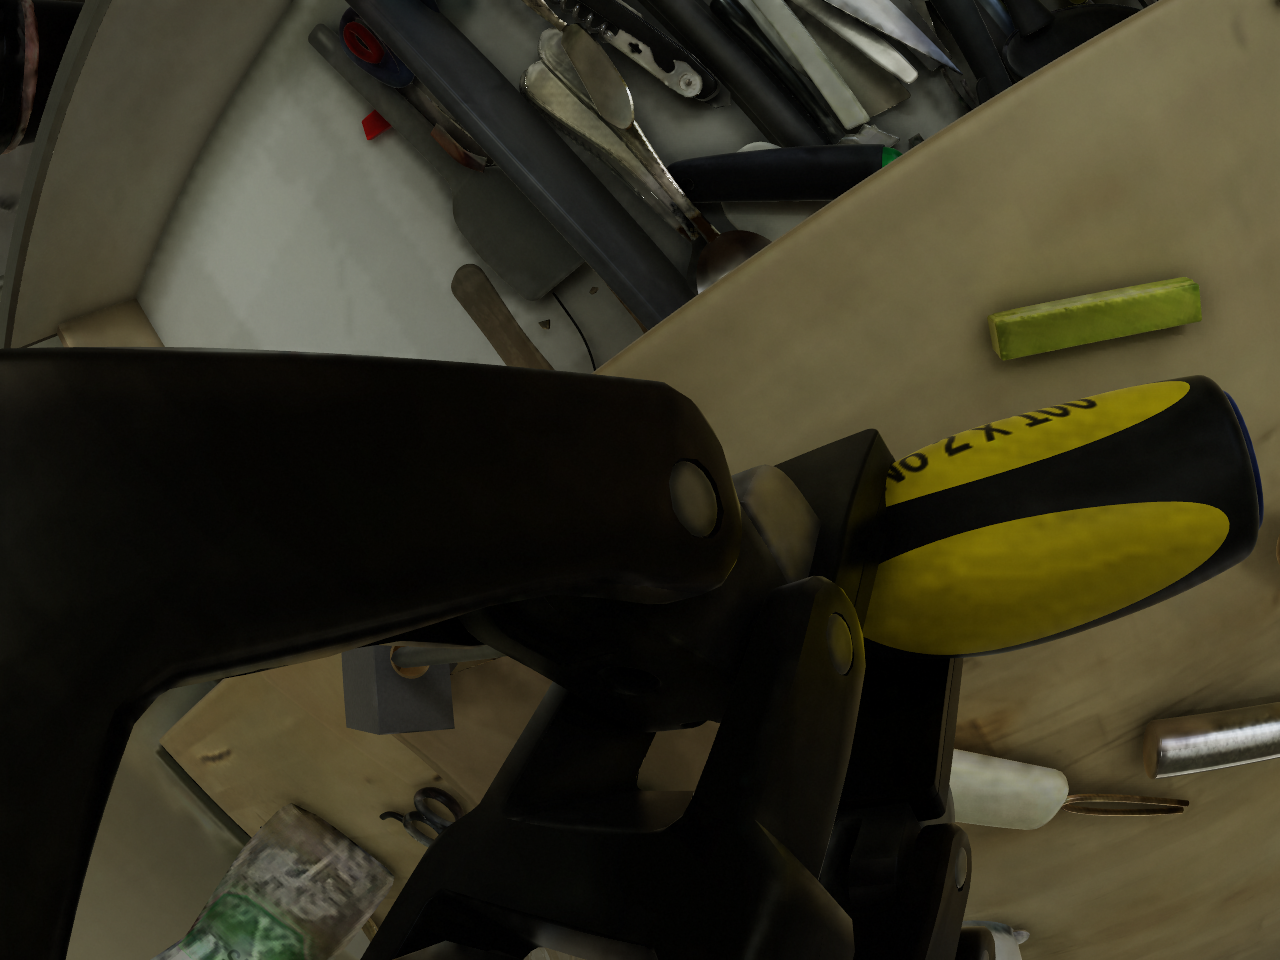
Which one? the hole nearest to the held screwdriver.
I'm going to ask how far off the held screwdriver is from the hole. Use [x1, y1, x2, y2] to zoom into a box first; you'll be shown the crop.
[350, 570, 500, 720]
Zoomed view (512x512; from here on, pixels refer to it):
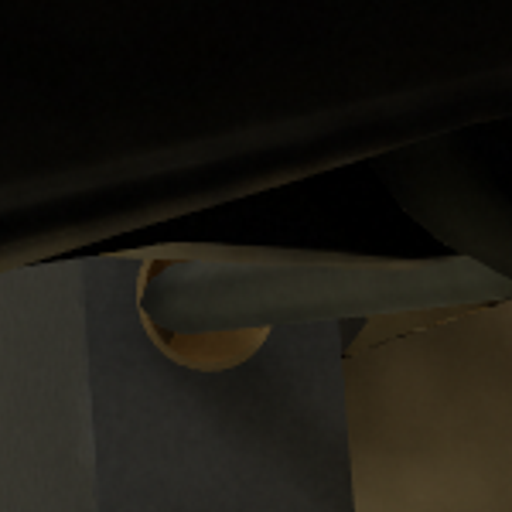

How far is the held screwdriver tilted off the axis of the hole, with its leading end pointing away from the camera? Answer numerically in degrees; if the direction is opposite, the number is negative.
-6

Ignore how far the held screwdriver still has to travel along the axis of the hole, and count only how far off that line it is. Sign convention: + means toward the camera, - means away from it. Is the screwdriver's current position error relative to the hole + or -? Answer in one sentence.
The error is +.

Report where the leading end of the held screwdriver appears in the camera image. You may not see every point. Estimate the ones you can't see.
(147, 303)

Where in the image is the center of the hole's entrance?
(207, 296)

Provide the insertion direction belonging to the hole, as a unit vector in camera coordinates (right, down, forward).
[-0.66, 0.27, 0.70]

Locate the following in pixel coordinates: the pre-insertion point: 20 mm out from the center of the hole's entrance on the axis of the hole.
(296, 286)

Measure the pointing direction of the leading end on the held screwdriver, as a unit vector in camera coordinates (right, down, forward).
[-0.73, 0.28, 0.62]

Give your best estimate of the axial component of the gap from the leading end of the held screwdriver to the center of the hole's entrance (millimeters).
2 mm

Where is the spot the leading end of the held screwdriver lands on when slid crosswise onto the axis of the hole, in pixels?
(213, 295)

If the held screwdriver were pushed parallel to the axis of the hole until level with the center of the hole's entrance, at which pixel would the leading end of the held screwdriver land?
(141, 303)
